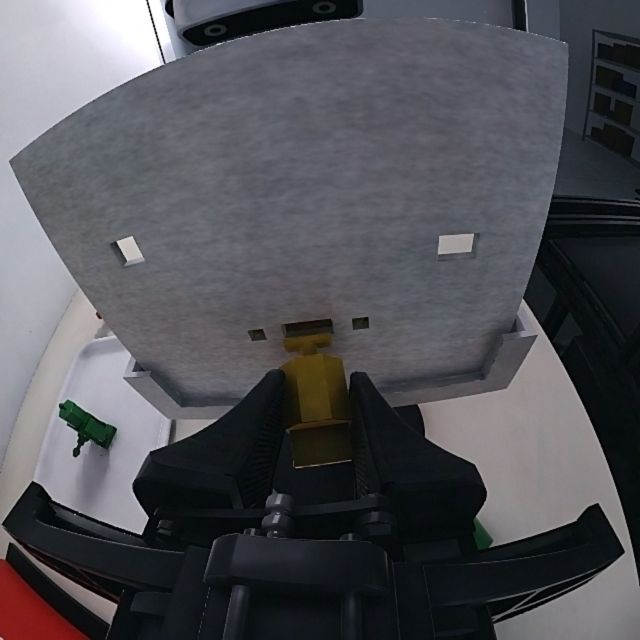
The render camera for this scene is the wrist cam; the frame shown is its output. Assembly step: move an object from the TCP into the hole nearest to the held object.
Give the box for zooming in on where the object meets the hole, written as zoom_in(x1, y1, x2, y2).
zoom_in(190, 280, 430, 520)
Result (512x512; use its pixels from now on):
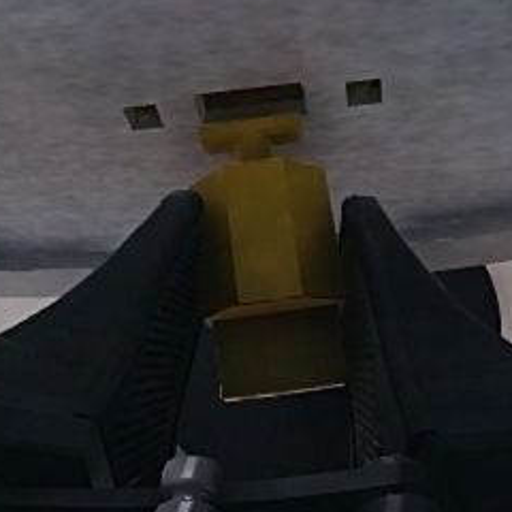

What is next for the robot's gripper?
Swing the object's tail end 8° to the left and 13° toward the viewer, pivoting on its leading end. Roll it 4° anticlockwise, as seen from its tail end. Then push it straight in.

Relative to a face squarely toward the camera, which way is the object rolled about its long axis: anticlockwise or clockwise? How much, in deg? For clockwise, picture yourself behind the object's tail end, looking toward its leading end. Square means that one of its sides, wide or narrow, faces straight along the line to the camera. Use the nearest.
anticlockwise, 2°

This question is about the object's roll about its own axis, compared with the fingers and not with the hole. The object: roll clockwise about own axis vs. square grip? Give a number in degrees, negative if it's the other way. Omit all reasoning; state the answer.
-4
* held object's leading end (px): (250, 123)
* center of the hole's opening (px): (251, 105)
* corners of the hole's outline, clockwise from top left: (194, 96), (301, 84), (306, 114), (204, 125)
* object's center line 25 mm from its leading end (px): (266, 243)
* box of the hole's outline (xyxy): [194, 84, 306, 125]
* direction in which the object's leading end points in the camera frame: [-0.13, -0.85, 0.51]
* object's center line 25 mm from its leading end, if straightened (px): (248, 230)
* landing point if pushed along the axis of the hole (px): (250, 106)
